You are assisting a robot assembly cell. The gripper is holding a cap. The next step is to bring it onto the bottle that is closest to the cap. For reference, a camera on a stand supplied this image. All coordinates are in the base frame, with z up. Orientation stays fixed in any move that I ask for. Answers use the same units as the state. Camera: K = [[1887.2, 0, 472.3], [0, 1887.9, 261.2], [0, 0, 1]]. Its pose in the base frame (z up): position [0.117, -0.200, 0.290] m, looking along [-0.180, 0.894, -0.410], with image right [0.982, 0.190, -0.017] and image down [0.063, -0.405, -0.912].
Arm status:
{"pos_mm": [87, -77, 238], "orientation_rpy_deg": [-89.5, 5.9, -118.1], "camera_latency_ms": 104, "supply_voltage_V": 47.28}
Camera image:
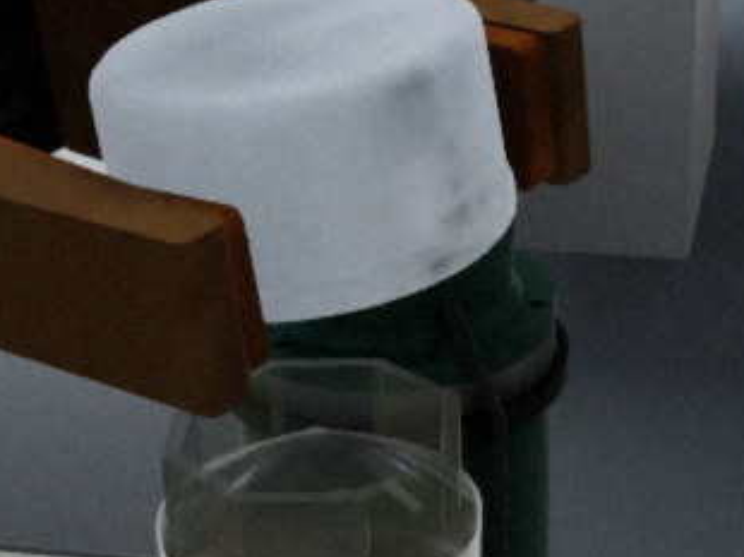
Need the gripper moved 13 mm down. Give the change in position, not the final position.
[0, 0, -13]

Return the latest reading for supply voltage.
47.28 V

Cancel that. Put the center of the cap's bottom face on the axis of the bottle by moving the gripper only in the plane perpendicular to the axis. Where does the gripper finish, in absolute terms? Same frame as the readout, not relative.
[85, -77, 238]
